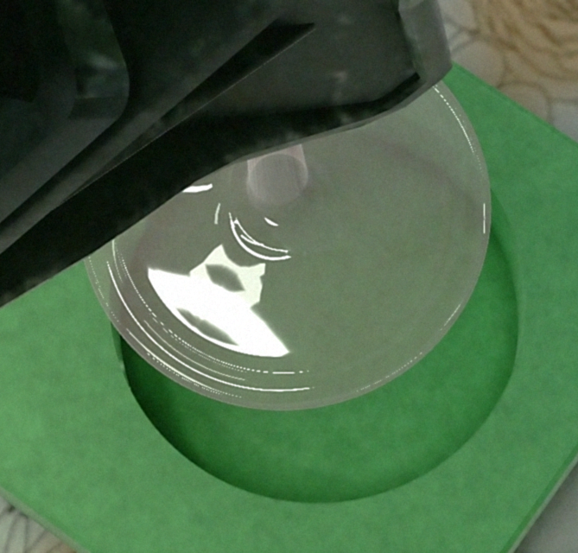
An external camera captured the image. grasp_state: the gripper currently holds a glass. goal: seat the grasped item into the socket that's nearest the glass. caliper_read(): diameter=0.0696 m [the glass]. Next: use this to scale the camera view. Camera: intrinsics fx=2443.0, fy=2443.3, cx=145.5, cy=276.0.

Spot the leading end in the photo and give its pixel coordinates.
x=283, y=210

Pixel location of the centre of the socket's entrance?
x=316, y=296

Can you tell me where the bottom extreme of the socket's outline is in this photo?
x=319, y=503

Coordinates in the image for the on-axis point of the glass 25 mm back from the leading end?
x=277, y=167

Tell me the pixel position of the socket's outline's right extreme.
x=525, y=292

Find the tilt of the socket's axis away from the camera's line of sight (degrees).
13°

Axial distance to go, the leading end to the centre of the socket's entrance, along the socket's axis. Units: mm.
Unclear when looking along the axis: roughly 0 to 24 mm. A side view would help.

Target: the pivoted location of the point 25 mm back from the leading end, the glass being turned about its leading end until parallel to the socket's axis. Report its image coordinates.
x=279, y=169

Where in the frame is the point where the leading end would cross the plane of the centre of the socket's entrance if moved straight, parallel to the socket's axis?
x=284, y=221

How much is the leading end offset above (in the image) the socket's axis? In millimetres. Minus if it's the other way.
+13.4
